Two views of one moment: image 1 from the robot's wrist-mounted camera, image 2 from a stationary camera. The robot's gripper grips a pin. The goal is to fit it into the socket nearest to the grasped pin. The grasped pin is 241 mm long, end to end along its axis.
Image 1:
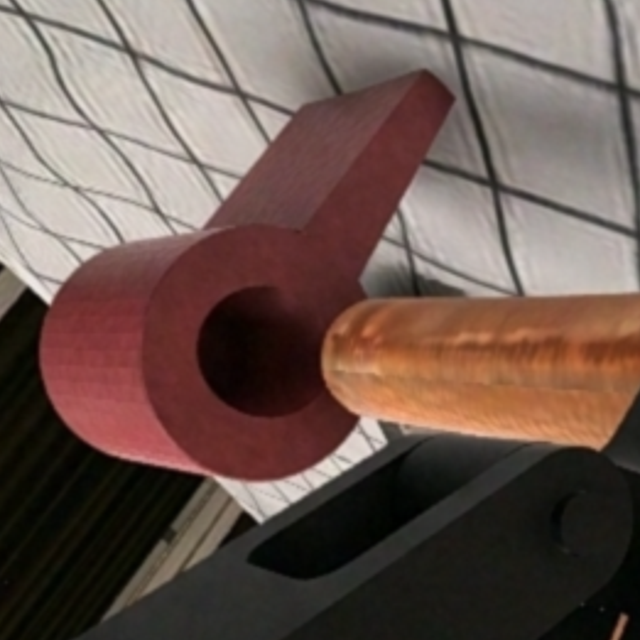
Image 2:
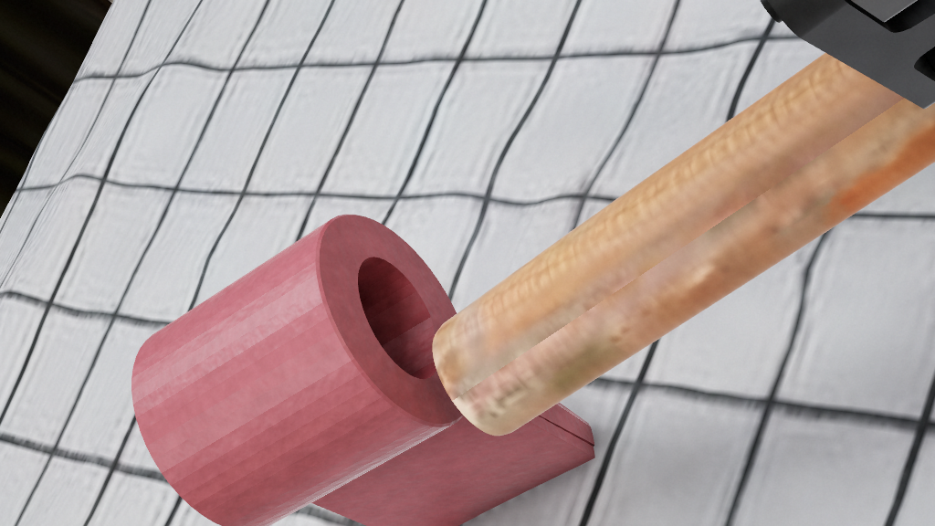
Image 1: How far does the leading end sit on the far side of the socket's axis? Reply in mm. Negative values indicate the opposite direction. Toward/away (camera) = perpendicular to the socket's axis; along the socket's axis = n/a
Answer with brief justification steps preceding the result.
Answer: Image 1: leading end at (378, 358), socket at (268, 352)
Image 2: leading end at (469, 383), socket at (399, 317)
Let g be the gap along the axis, d the offset away from image 1's camera, and s the offset downward in image 1
s ≈ 0.6 mm
In image 1 it looks 20.9 mm out along the axis: 0.45 g + 0.89 d = 20.9
In image 2 it looks 5.4 mm out along the axis: 0.88 g - 0.08 d - 0.47 s = 5.4
Solving: g = 8.2 mm, d = 19.3 mm
Final answer: 19.3

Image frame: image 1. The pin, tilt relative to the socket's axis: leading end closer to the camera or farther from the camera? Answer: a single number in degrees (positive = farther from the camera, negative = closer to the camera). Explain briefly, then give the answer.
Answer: Leading end at (378, 358)
50 mm back along its center line: (521, 365)
If it were straight, that would be at (538, 363)
The difference has a component of 17.0 px closer to the camera
At about 4.76 px/mm, that's 17.0 / 4.76 = 3.6 mm
Its tail end leans asin(3.6 / 50) = 4° that way, so its leading end points farther from the camera
Final answer: 4

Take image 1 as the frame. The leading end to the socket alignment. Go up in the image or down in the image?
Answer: Up

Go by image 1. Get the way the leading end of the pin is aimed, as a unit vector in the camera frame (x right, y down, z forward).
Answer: [-0.62, 0.00, 0.79]

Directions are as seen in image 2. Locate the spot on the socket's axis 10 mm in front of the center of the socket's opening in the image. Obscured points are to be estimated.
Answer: (436, 295)

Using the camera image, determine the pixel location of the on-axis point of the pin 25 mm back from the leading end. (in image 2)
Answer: (563, 320)

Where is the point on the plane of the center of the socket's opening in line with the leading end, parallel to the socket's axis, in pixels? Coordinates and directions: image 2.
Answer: (438, 401)

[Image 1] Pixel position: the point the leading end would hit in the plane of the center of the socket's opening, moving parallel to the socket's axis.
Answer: (356, 358)

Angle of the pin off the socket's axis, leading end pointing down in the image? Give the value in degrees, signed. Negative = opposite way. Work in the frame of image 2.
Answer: 4

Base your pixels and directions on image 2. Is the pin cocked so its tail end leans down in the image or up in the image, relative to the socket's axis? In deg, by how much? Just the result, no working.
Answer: 4 degrees up

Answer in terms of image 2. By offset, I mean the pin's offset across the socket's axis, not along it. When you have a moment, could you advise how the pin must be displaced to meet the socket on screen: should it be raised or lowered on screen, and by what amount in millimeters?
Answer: Raised, 18.9 mm

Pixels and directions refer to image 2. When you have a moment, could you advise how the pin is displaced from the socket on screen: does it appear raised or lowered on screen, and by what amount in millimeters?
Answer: Lowered, 18.9 mm
